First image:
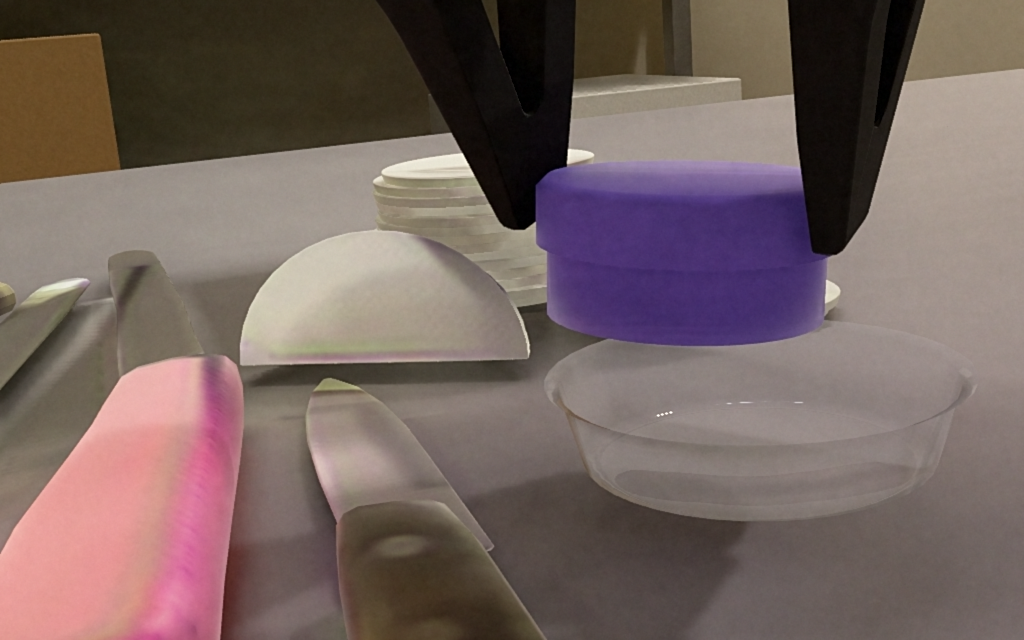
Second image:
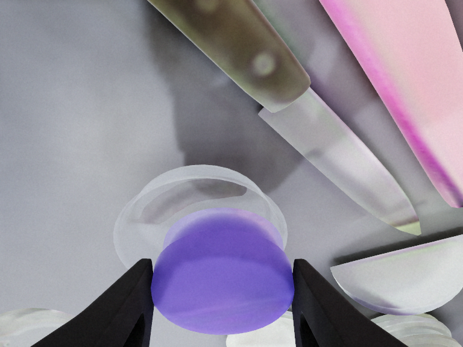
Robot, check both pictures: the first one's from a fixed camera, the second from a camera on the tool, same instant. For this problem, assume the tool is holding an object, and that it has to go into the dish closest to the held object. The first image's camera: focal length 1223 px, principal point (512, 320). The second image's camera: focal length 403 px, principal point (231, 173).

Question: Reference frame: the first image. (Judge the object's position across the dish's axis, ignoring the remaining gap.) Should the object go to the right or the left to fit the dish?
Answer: It should go to the right.

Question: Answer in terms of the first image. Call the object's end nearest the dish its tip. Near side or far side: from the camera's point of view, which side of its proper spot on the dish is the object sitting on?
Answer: Near side

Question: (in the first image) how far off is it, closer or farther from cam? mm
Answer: closer, 5.5 mm

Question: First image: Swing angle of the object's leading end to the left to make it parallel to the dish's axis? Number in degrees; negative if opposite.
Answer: -4

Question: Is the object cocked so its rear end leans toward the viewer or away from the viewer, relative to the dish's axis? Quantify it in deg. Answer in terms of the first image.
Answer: 1° away

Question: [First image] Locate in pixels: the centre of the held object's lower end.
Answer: (683, 311)

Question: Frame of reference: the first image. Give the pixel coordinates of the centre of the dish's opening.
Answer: (754, 373)

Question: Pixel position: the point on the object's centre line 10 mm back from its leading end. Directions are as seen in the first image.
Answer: (685, 239)

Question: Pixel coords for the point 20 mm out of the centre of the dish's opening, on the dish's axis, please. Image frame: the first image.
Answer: (750, 235)

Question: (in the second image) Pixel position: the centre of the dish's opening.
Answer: (201, 242)

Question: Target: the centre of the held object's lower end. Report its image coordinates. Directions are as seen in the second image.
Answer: (223, 248)

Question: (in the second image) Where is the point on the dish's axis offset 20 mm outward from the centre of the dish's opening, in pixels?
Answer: (201, 290)

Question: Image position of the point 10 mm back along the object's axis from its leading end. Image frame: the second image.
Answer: (223, 275)

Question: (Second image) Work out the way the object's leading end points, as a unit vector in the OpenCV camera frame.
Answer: [0.00, -0.65, 0.76]

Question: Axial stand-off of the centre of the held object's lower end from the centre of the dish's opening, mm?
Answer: 10.8 mm

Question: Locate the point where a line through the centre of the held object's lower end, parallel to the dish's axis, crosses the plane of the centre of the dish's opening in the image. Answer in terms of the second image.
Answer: (221, 224)

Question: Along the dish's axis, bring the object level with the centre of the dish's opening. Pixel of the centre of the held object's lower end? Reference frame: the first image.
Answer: (686, 386)

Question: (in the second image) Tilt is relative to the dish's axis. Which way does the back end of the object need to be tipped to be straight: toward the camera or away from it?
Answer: The back end needs to be tipped toward the camera.

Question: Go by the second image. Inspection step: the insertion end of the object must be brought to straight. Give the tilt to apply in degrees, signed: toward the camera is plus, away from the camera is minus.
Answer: -2°
